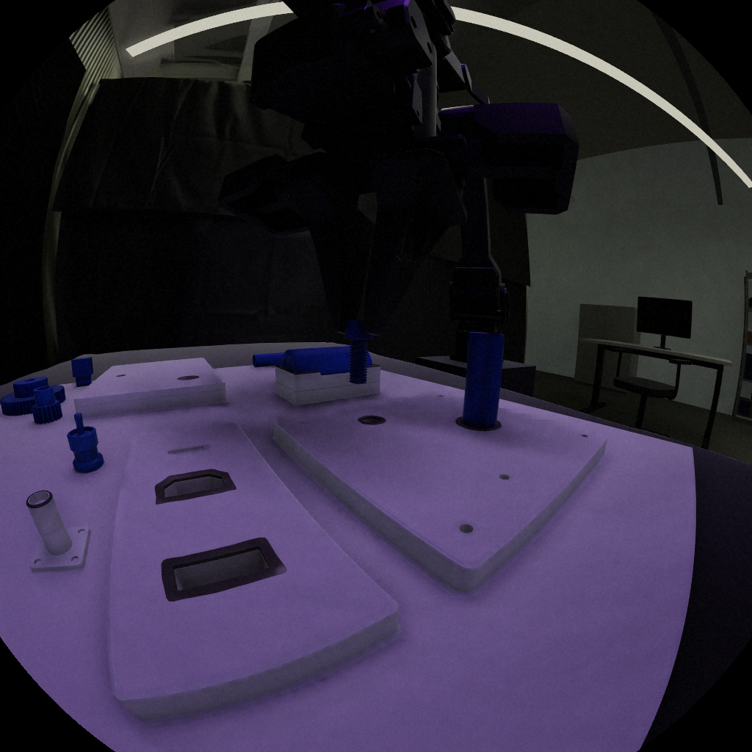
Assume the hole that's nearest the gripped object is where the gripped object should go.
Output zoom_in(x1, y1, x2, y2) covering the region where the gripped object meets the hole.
zoom_in(250, 290, 410, 450)
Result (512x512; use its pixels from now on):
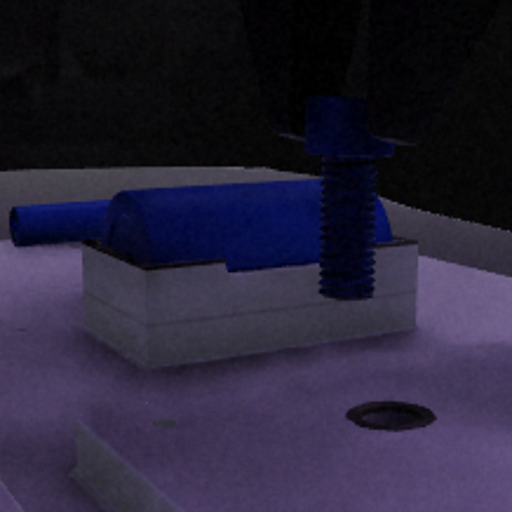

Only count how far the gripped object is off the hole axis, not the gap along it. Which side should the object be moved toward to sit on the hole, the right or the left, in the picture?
right

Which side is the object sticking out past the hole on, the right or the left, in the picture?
left

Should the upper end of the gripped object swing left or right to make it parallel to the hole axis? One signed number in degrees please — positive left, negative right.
1

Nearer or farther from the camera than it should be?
farther

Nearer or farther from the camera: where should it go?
nearer

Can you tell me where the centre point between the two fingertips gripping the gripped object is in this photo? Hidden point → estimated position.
[355, 141]

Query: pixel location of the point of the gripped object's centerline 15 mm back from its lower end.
[350, 192]

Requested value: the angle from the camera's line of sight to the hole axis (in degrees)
71

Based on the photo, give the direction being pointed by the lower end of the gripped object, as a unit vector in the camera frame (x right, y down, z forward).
[-0.05, 0.98, 0.17]

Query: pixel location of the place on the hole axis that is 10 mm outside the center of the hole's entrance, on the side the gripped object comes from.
[392, 347]

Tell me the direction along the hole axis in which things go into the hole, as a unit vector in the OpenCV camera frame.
[-0.02, 0.98, 0.19]

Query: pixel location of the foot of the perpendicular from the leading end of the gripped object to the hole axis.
[393, 306]

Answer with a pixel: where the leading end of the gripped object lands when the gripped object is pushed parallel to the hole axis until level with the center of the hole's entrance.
[345, 399]
